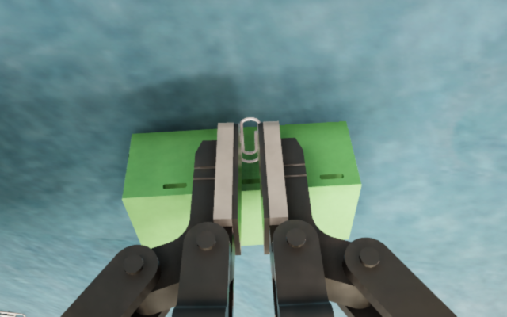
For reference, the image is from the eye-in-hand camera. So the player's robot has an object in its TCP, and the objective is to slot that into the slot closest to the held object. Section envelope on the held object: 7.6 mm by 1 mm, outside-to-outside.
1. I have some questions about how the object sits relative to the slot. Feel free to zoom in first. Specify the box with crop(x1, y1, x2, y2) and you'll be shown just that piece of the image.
crop(200, 80, 320, 200)
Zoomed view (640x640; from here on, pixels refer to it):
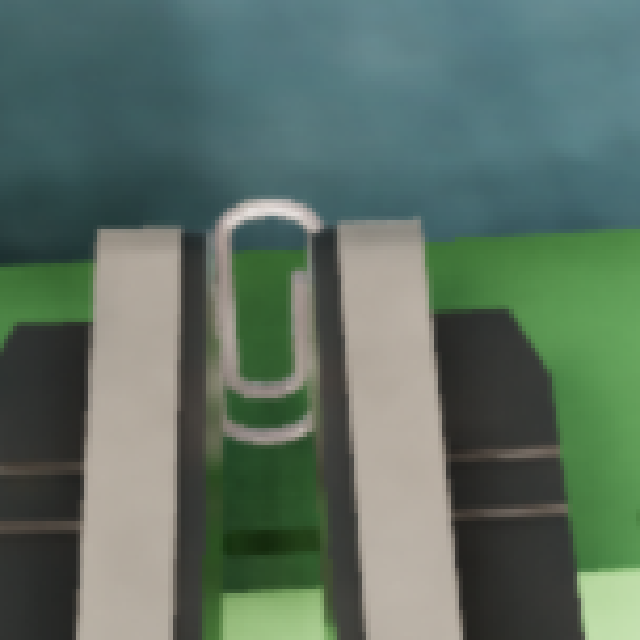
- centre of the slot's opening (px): (285, 541)
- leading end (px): (269, 439)
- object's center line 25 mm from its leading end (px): (260, 240)
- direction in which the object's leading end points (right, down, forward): [0.02, 0.48, 0.88]
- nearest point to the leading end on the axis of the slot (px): (283, 496)
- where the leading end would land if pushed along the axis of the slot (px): (272, 484)

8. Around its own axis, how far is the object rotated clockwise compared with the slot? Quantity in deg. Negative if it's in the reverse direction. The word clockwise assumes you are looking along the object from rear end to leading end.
+1

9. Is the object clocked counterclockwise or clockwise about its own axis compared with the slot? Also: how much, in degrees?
clockwise, 1 degree

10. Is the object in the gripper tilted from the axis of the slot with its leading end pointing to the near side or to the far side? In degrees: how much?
far side, 11 degrees

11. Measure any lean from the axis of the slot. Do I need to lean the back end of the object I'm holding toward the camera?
No.

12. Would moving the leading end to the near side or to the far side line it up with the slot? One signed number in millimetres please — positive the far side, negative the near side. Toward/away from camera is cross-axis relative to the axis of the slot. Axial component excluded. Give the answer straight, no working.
-5.0

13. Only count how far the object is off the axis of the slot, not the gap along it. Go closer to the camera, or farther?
Closer.

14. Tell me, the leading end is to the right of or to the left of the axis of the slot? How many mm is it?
left, 0.7 mm

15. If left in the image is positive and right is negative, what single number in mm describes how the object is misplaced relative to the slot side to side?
+0.7 mm
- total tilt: 11 degrees
